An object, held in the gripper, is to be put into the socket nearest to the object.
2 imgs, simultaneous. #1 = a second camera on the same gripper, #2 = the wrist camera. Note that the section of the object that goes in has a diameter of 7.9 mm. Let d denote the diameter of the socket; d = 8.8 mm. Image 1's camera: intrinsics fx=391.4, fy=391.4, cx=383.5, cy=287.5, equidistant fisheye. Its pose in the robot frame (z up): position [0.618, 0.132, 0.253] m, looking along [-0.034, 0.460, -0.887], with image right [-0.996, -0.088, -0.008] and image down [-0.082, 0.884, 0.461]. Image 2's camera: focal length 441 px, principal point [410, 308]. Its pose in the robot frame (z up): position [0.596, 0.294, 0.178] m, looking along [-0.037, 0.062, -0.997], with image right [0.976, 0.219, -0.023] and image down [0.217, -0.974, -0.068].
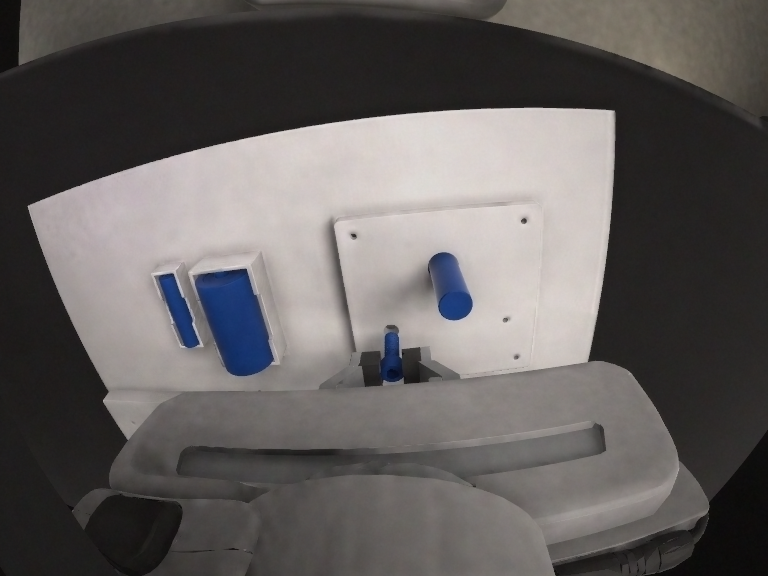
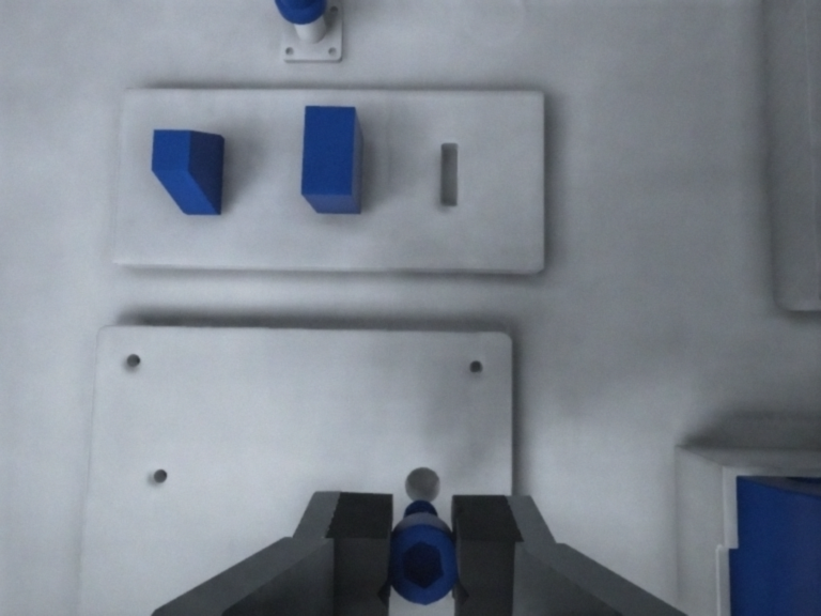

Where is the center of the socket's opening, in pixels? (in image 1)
[391, 331]
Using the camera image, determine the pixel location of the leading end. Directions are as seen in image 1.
[391, 337]
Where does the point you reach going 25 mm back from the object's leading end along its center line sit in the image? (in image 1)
[392, 370]
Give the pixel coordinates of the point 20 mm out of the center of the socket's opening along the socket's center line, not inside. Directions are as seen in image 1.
[391, 351]
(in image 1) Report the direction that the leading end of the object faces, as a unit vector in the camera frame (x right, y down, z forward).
[0.00, -0.57, 0.82]
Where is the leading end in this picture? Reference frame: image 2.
[420, 517]
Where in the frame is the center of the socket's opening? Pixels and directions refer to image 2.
[423, 485]
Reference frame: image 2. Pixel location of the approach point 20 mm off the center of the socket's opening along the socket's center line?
[423, 517]
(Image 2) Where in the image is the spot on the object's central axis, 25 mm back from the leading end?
[422, 558]
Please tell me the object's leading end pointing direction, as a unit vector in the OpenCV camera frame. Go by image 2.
[0.01, 0.19, 0.98]
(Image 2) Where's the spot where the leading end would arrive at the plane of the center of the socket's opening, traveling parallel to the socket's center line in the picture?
[420, 499]
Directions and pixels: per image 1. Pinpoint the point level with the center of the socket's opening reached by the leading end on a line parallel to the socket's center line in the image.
[391, 326]
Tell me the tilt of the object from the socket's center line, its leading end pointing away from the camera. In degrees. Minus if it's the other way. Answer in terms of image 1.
-7
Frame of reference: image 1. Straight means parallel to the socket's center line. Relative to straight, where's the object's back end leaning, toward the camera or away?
It's leaning away from the camera.
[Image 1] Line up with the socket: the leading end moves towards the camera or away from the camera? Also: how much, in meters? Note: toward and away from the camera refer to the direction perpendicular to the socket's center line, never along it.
away, 0.004 m
